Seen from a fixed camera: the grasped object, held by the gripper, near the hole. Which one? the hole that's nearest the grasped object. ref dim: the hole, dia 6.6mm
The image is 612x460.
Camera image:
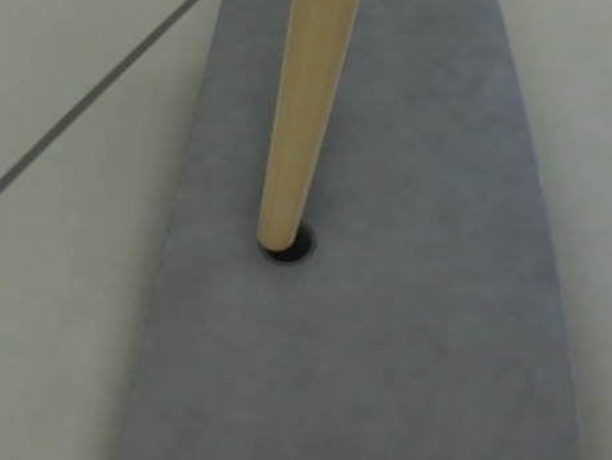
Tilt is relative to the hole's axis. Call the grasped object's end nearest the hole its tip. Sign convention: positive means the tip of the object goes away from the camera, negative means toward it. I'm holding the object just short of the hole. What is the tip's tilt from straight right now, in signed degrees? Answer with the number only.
8
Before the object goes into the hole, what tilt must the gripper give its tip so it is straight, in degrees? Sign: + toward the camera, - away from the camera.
+8°
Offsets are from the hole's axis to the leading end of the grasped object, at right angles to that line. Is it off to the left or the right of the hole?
left
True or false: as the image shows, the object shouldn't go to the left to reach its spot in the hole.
True
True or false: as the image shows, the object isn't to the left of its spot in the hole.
False
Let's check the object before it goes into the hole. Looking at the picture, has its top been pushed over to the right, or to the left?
Right
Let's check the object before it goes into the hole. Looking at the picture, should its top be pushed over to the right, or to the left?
Left
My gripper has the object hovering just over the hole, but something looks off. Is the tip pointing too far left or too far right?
Too far left.
